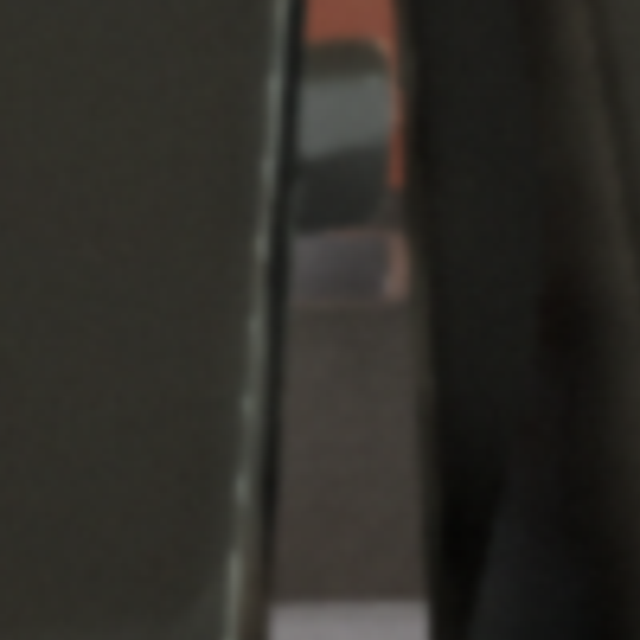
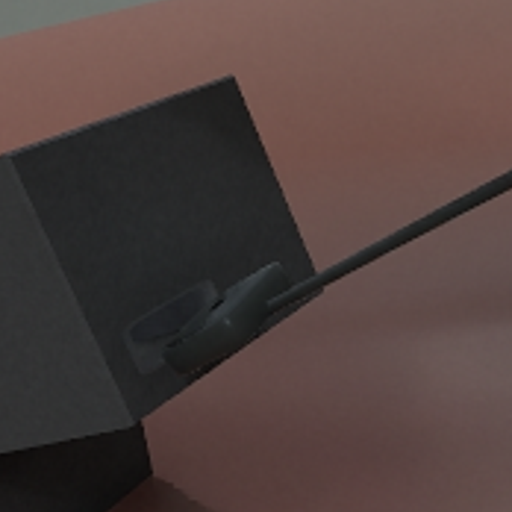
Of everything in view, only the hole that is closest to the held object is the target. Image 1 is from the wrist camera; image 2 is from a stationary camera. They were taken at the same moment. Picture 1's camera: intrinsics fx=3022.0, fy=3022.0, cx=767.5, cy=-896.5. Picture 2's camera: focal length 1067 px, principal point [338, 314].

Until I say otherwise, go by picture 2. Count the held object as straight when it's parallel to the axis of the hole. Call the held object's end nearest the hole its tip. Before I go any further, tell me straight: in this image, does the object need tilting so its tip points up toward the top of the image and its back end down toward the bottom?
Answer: Yes
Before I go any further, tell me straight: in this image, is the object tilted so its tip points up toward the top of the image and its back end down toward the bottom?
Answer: No
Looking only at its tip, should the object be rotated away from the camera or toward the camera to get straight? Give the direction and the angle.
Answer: Toward the camera, 5°
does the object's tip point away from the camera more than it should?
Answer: yes
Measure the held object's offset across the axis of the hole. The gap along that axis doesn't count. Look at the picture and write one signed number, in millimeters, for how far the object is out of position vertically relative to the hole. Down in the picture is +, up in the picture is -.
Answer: +1.6 mm
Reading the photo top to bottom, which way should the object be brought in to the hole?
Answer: Toward the top
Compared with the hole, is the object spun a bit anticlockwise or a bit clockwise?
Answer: anticlockwise
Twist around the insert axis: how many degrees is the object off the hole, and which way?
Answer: 10°, counterclockwise
